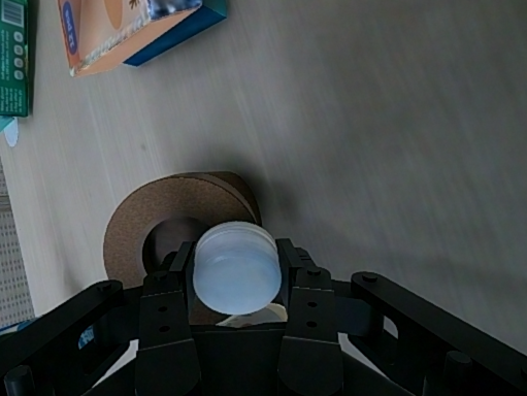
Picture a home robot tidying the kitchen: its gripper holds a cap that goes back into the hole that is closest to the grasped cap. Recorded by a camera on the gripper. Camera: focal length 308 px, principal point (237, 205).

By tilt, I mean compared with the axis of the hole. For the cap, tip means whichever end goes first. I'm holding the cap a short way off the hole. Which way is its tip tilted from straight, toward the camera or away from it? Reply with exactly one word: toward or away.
toward
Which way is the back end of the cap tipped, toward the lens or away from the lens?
Away from the lens
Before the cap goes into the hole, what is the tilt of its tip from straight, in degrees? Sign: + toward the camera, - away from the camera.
+18.6°
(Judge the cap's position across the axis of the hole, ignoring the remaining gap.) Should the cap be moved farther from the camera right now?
Yes
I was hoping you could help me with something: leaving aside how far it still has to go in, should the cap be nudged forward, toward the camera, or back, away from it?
back
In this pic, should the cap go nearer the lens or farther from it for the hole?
Farther
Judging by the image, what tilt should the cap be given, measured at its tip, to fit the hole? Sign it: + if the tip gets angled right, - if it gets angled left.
6.0°
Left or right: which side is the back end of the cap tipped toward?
Right
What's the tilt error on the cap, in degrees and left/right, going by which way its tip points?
6.0° left
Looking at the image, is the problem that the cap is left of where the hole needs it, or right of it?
It's right of it.
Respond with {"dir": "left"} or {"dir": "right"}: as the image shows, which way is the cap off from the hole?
{"dir": "right"}
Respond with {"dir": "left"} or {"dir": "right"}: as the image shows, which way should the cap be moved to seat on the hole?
{"dir": "left"}
